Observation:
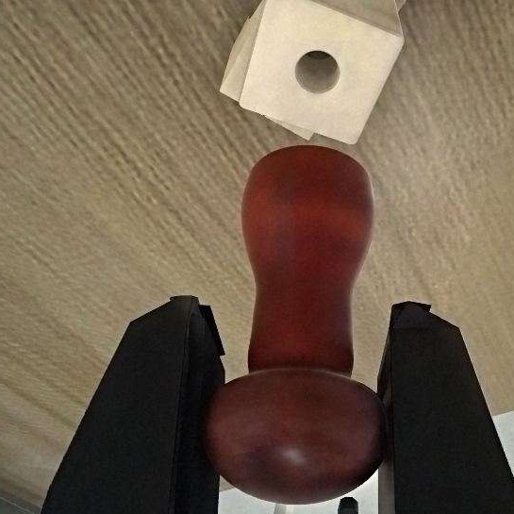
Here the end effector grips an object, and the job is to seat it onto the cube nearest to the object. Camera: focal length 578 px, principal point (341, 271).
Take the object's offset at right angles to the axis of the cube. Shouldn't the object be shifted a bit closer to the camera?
Yes

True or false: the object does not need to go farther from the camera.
True

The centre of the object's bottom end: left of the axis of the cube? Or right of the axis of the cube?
left

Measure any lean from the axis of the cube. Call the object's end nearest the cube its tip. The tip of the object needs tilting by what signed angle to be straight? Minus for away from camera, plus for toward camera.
-16°

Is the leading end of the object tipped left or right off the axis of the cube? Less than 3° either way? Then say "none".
none

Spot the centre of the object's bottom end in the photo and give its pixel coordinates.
(310, 186)

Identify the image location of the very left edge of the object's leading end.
(247, 182)

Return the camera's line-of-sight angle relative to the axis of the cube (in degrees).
25

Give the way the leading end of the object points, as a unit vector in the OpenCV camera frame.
[0.01, -0.86, 0.51]

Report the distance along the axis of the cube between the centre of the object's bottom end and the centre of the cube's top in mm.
31.5 mm

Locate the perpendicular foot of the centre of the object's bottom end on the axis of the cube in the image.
(314, 150)

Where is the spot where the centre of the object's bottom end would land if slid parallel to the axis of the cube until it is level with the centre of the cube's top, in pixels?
(313, 106)

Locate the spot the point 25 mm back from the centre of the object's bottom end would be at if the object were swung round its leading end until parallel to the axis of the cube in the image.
(306, 276)
